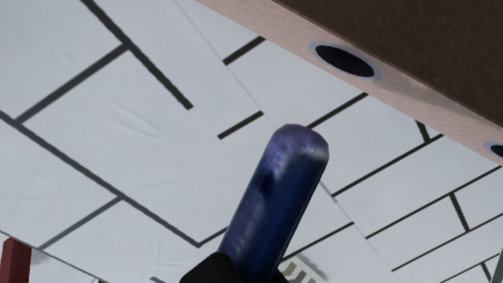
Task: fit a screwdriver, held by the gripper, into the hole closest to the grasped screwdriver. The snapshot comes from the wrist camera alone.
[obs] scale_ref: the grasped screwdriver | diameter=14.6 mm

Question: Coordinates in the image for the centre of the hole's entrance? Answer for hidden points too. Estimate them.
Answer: (344, 61)
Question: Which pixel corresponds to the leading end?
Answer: (309, 129)
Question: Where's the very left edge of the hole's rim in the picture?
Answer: (315, 48)
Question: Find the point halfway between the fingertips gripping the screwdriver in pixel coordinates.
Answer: (229, 271)
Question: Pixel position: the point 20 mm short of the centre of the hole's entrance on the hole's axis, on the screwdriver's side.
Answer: (309, 133)
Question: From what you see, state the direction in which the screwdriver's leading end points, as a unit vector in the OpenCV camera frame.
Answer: [0.43, -0.90, 0.02]
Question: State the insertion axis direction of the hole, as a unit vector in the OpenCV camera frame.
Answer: [0.45, -0.89, 0.09]
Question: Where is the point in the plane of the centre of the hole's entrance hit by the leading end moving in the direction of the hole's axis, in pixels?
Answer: (345, 54)
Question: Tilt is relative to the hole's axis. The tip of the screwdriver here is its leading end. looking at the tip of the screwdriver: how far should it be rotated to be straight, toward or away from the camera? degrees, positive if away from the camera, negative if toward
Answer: +4°
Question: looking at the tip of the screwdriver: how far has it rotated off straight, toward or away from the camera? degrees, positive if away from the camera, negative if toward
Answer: -4°
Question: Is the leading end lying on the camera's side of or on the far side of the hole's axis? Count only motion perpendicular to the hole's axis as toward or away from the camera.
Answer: camera's side
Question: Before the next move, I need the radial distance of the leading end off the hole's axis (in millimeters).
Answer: 5.8
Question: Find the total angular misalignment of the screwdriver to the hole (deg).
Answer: 4
